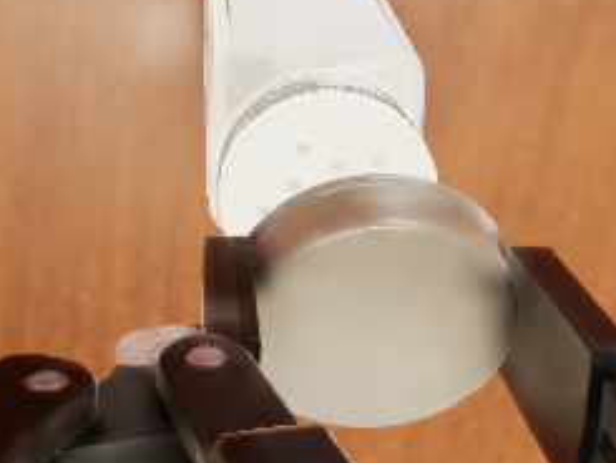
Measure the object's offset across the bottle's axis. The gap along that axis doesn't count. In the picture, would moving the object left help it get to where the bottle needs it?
Yes

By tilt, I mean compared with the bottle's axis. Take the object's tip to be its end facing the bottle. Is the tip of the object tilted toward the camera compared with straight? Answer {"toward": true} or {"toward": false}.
{"toward": true}

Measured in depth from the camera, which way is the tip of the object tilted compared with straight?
Toward the camera

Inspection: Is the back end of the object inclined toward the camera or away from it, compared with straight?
The back end is inclined 9° away from the camera.

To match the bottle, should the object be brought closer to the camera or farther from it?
Closer

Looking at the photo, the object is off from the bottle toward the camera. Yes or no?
No
